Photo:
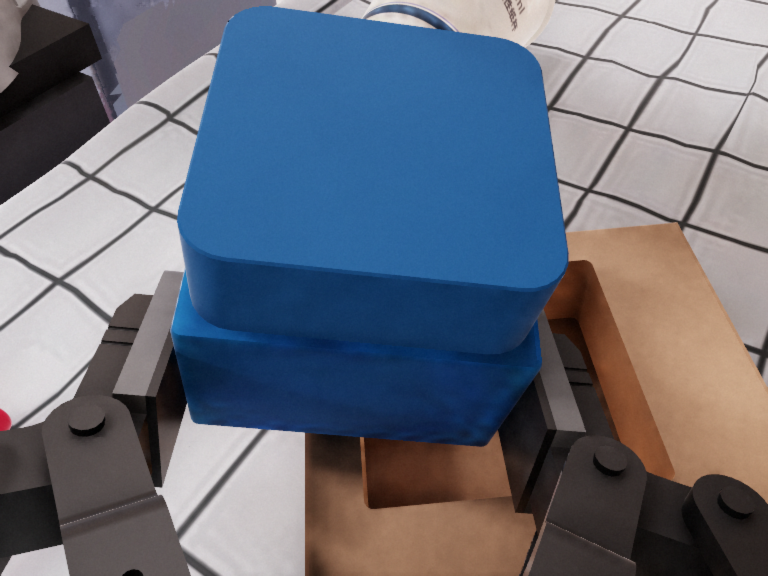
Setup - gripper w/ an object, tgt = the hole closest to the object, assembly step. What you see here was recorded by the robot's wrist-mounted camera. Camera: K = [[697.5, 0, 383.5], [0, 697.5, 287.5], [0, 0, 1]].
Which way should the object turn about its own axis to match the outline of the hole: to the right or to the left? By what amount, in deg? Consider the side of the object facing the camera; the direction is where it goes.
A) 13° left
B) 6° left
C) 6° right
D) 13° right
C
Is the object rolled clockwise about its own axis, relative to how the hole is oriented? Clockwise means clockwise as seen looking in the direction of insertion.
Yes
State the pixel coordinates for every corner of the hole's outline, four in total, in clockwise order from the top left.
[350, 281], [590, 259], [678, 480], [364, 510]
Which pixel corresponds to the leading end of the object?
[350, 308]
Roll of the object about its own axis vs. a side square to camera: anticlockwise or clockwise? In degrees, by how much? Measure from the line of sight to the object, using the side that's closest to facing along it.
Anticlockwise, 5°
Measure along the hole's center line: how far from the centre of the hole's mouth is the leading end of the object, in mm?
12 mm
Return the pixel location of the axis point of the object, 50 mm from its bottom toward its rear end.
[378, 159]
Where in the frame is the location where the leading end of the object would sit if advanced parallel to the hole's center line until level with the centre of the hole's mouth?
[354, 339]
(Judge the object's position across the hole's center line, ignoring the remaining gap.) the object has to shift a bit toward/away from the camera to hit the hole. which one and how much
toward, 9 mm
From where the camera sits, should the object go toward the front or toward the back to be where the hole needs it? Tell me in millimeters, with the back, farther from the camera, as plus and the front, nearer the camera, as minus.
-9 mm
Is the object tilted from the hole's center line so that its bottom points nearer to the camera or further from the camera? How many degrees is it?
Further, 9°
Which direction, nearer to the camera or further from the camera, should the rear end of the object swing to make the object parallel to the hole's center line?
Further
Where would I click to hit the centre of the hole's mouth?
[492, 367]
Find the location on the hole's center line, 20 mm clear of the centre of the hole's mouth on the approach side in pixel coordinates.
[499, 312]
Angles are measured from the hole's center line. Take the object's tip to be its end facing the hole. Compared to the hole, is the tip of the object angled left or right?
Left.
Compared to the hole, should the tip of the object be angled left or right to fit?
Right.
